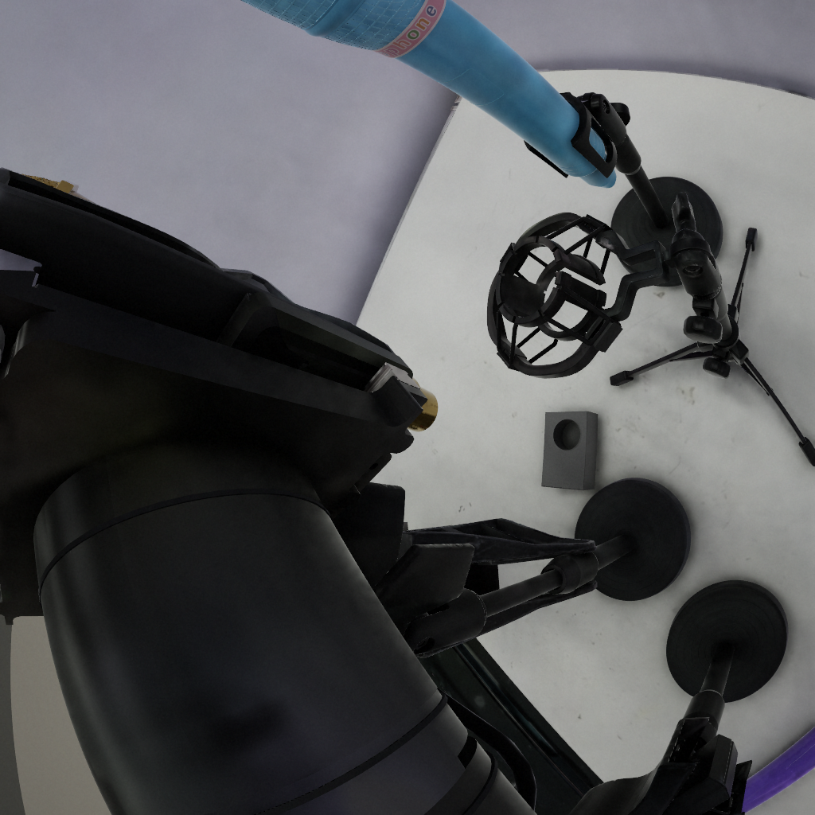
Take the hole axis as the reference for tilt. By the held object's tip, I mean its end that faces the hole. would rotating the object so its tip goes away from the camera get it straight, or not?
no
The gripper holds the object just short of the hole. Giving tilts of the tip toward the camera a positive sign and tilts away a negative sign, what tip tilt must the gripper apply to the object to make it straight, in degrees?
+9°
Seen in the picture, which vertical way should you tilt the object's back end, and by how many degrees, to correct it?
Down, 9°
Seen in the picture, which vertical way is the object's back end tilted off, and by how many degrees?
Up, 9°
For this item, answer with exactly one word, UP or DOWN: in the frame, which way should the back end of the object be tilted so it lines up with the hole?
DOWN
